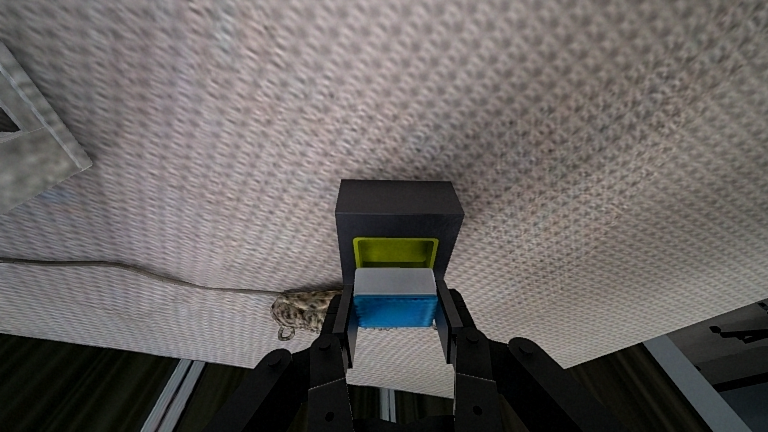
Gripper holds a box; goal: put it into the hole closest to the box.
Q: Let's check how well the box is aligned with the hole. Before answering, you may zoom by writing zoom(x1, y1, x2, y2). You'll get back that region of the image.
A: zoom(330, 220, 480, 370)
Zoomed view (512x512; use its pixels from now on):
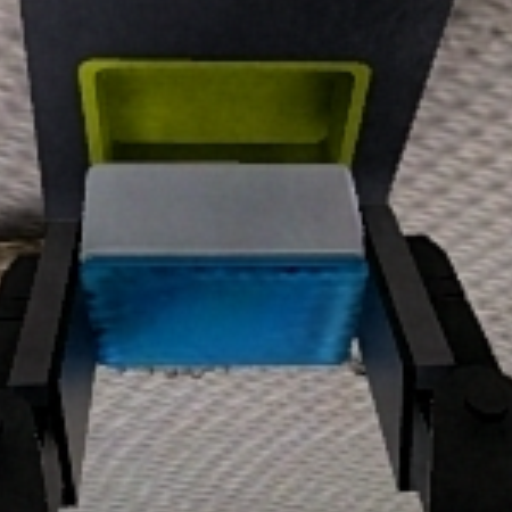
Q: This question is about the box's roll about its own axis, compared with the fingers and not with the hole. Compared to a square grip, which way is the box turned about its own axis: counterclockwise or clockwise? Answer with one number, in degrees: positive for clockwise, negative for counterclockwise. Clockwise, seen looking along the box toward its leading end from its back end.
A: 5.1
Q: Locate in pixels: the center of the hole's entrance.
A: (222, 132)
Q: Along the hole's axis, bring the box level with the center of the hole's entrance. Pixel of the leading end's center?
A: (213, 143)
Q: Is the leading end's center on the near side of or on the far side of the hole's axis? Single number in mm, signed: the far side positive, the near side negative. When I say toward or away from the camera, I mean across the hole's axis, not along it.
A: 2.9
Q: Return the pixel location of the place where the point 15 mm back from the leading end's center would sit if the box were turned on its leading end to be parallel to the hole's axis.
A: (223, 294)
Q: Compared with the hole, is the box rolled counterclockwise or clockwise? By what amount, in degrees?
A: counterclockwise, 0.4°
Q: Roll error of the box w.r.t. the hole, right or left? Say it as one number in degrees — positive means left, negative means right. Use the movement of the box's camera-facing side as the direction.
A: 0.4
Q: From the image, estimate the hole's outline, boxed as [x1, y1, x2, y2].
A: [94, 67, 363, 188]
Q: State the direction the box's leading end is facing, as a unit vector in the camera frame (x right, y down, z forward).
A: [-0.02, -0.65, 0.76]
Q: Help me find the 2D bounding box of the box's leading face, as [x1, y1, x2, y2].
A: [88, 159, 357, 265]
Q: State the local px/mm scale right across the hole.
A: 5.2
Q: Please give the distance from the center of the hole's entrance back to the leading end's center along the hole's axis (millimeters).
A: 16.4 mm
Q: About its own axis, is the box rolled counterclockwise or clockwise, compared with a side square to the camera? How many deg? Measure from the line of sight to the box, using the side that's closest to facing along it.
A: clockwise, 5.3°
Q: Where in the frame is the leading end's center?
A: (217, 216)
